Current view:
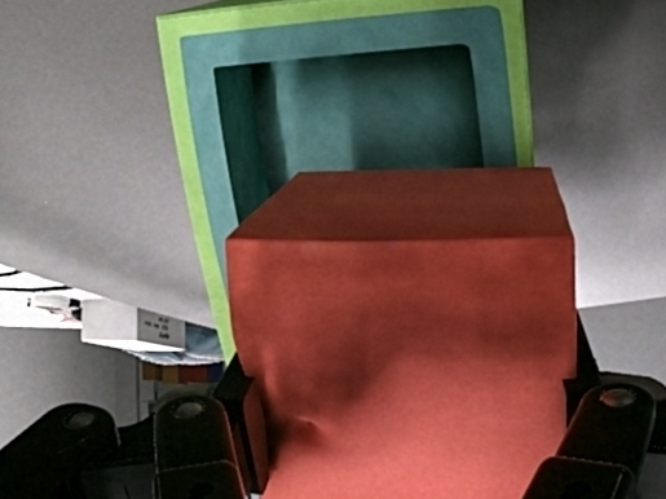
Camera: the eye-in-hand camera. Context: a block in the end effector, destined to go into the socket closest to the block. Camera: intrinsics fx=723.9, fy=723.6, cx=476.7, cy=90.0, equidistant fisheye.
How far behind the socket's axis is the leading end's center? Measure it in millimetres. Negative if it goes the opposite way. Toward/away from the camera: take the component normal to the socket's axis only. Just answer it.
20.4

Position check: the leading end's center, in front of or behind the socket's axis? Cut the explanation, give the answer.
behind

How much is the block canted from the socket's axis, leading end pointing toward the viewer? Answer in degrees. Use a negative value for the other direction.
-5

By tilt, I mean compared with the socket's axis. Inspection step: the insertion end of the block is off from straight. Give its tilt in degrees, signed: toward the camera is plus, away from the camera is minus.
-5°

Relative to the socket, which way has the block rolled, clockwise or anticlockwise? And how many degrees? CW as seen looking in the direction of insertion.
3 degrees clockwise

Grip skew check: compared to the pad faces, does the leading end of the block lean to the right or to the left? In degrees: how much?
0 degrees

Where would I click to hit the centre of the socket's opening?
(354, 189)

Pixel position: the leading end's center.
(430, 296)

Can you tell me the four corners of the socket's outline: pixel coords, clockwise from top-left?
(211, 67), (472, 42), (495, 301), (257, 313)

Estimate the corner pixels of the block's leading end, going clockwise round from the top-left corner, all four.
(296, 170), (555, 163), (555, 403), (321, 407)

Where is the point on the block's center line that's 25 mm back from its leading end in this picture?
(425, 341)

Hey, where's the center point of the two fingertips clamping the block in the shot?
(423, 349)

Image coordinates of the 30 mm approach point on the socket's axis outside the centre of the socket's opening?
(332, 238)

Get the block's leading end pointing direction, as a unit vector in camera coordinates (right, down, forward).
[-0.01, -0.12, 0.99]

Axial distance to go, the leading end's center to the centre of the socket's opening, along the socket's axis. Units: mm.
5.5 mm

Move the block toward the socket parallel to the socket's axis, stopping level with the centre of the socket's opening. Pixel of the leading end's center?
(431, 286)

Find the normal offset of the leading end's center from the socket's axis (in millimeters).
31.7
